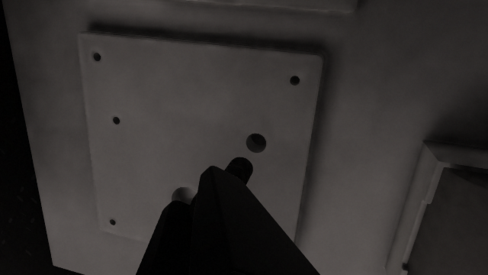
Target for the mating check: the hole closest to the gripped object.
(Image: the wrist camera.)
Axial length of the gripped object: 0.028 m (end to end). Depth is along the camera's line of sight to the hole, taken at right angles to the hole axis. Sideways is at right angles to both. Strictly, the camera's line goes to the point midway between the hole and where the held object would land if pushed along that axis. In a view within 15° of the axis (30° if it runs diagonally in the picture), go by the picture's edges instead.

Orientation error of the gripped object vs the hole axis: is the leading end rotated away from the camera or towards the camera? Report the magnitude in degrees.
0.5° away
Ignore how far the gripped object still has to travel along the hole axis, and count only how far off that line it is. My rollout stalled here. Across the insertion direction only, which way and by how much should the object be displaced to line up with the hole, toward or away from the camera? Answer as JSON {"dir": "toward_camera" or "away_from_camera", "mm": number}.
{"dir": "away_from_camera", "mm": 4.4}
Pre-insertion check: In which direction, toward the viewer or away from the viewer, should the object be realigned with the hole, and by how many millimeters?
Away from the viewer, 4.4 mm
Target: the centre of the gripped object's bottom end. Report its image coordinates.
x=241, y=167
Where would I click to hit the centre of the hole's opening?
x=256, y=143
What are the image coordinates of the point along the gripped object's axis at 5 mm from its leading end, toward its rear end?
x=237, y=174
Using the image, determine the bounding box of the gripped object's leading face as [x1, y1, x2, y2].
[229, 156, 253, 178]
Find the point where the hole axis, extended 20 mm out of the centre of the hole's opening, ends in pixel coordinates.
x=244, y=161
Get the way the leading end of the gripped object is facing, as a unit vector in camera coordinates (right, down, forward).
[0.25, -0.33, 0.91]
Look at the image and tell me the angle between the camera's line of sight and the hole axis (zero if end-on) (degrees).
24.4
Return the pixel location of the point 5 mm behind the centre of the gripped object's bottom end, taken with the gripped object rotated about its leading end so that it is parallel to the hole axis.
x=237, y=174
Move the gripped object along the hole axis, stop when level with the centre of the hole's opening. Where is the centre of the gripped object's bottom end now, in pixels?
x=261, y=135
